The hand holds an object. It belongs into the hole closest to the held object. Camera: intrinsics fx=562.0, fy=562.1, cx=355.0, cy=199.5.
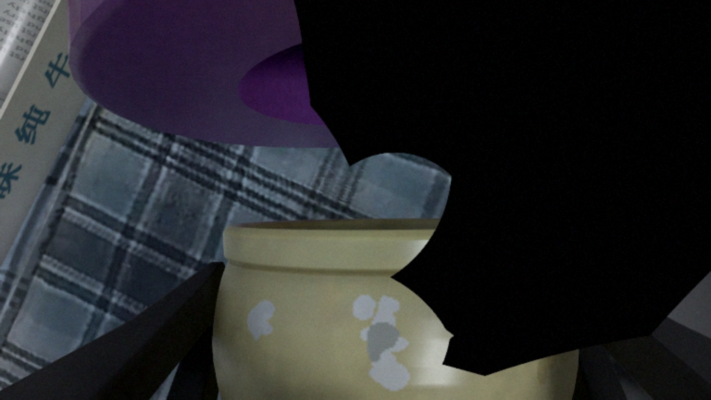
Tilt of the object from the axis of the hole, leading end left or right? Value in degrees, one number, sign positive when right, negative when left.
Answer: 5
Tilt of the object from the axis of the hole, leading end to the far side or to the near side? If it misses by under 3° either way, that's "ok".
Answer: near side
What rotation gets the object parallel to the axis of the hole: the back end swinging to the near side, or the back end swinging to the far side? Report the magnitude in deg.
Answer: near side, 5°
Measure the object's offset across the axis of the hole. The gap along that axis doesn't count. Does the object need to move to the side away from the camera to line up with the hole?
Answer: Yes
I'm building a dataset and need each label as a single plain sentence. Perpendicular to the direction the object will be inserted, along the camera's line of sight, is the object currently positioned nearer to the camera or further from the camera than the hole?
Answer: It is positioned nearer to the camera.
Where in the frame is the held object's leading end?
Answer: (390, 222)
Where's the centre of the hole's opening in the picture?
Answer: (399, 86)
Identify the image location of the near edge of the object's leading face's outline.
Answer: (385, 230)
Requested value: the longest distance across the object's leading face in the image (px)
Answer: 340 px
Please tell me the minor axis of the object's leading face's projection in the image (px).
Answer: 12 px
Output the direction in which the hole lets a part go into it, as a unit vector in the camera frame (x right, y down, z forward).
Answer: [-0.08, -0.99, 0.10]
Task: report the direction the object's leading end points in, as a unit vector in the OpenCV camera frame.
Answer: [-0.01, -1.00, 0.01]
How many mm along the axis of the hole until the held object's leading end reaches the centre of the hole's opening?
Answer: 33.8 mm
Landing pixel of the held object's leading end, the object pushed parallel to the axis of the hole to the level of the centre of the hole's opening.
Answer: (377, 71)
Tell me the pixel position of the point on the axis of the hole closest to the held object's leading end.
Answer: (412, 223)
